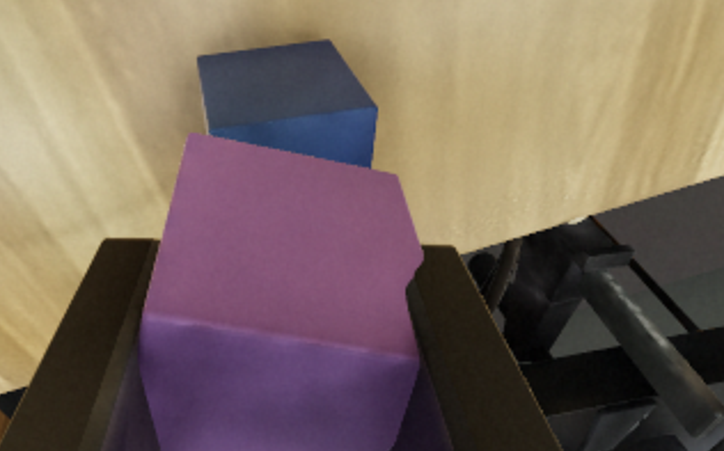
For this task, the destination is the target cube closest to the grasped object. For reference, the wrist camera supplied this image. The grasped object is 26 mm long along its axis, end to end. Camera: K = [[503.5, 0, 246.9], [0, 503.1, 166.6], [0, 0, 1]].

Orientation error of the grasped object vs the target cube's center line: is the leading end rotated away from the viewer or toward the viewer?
Away

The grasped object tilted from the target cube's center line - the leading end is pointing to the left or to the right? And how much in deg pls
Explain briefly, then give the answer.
Leading end at (269, 227)
20 mm back along its center line: (268, 367)
If it were straight, that would be at (307, 366)
The difference has a component of 37.3 px to the left
At about 9.94 px/mm, that's 37.3 / 9.94 = 3.8 mm
Its tail end leans asin(3.8 / 20) = 11° that way, so its leading end points to the right
Answer: Right, 11 degrees

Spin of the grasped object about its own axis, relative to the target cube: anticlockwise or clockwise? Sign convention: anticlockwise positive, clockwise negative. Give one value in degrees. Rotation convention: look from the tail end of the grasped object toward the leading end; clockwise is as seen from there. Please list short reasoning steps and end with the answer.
Across its leading end, its midline runs from (173, 209) to (362, 245)
Matched to the target cube, that would run from (174, 229) to (368, 226)
So it's rolled about 16° clockwise
Answer: -16

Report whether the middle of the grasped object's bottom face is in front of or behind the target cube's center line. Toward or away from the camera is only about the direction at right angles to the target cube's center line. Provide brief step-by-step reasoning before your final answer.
Leading end at (269, 227), target cube at (296, 185)
Gap along the axis ≈ 14.0 mm
Pushed straight on, it lands at (252, 164)
Its miss has a component of 33.2 px toward the viewer
Scale that way ≈ 4.85 px/mm
Offset = 33.2 / 4.85 = 6.8 mm
Answer: In front

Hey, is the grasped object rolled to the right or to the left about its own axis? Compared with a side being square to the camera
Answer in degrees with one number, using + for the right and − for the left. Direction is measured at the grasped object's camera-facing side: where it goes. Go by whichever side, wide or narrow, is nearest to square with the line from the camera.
14

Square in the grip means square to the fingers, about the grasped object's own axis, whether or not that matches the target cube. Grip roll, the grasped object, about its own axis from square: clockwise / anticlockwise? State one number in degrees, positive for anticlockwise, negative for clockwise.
-13
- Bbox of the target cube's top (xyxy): [208, 105, 381, 252]
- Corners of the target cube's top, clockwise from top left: (208, 129), (381, 105), (366, 229), (224, 252)
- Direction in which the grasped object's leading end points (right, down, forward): [0.04, -0.60, 0.80]
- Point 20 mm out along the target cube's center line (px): (331, 281)
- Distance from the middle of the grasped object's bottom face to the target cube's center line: 8.8 mm
